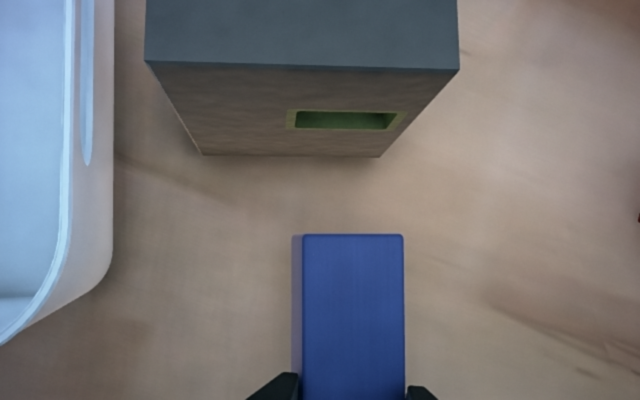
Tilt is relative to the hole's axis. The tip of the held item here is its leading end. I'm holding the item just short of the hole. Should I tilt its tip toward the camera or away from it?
Away from the camera.
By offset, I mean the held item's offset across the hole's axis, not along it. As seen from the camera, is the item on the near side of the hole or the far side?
near
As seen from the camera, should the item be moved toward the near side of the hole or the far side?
far
